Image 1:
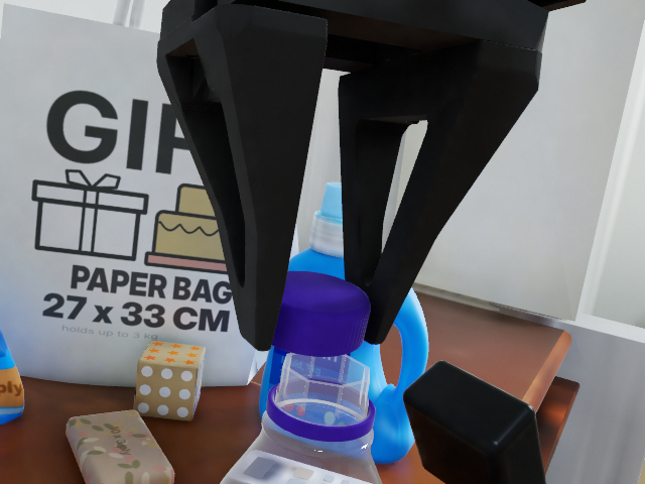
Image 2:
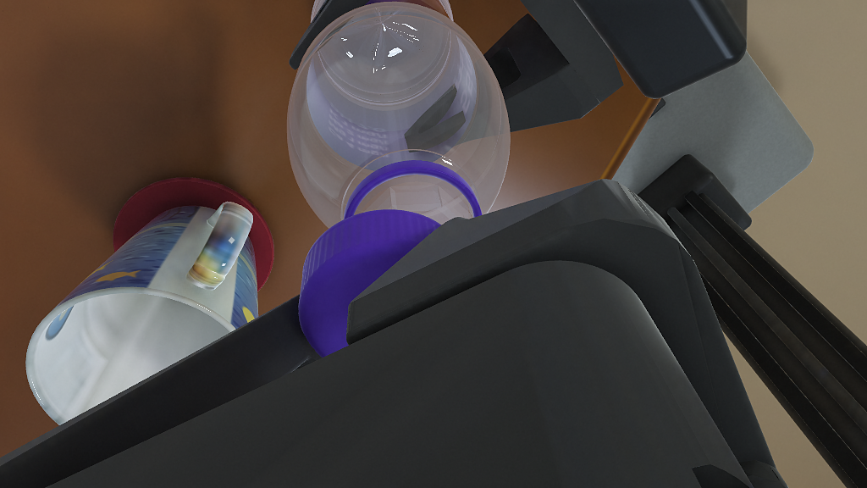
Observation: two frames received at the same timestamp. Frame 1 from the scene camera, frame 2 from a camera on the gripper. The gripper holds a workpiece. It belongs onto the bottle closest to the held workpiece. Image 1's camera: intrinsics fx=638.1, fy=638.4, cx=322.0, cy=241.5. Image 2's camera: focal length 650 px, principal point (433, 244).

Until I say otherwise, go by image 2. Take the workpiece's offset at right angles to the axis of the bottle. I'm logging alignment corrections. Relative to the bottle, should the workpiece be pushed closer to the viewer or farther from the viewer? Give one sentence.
It should be pushed farther from the viewer.
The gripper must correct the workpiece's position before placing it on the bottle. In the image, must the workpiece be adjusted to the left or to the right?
To the right
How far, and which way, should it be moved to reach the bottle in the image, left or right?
6.3 mm right
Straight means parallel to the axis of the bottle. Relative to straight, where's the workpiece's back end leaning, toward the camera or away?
It's leaning away from the camera.
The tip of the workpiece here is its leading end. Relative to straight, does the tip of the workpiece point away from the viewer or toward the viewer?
toward
